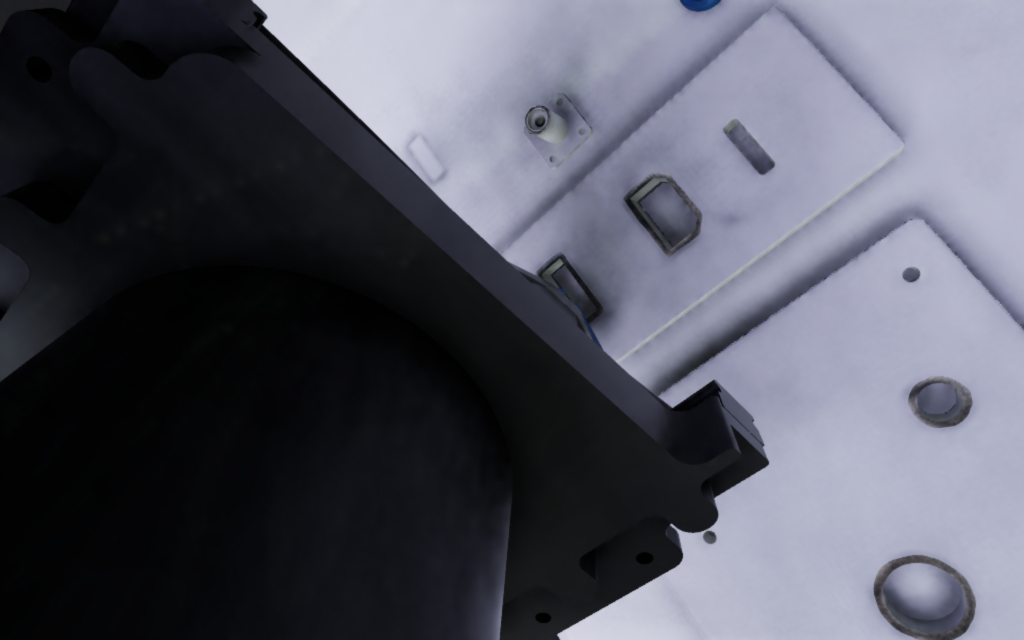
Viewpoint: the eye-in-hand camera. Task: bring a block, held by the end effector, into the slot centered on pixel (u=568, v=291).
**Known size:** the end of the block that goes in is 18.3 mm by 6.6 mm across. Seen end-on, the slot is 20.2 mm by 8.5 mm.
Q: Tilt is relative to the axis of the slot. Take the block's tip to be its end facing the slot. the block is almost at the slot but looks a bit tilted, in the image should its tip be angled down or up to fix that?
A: its tip should be angled up.
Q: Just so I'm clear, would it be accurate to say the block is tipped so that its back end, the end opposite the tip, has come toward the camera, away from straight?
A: No
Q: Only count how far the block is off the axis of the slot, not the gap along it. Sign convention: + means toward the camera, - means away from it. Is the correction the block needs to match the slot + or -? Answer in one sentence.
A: The correction is -.
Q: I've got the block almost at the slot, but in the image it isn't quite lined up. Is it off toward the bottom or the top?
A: bottom
